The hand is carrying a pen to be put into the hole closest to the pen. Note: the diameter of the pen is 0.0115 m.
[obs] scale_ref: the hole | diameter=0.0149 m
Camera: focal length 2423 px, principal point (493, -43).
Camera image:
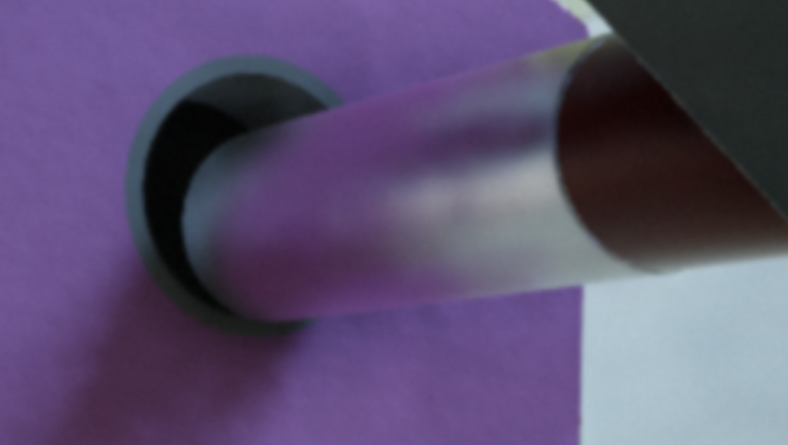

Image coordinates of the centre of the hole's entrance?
(256, 194)

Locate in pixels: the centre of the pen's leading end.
(266, 226)

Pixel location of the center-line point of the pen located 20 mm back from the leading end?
(429, 193)

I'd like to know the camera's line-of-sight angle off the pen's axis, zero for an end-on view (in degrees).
26

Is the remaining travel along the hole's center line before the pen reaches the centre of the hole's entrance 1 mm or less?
Yes

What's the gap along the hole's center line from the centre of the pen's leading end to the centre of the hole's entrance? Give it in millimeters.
0.2 mm

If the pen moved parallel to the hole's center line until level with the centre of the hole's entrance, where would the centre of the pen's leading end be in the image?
(264, 226)

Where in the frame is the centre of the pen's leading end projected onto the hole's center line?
(258, 193)

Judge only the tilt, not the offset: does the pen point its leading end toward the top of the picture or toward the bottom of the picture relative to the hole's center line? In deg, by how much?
1 degree up

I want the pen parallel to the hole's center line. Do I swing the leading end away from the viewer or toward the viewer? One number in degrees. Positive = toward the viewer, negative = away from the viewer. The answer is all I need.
0
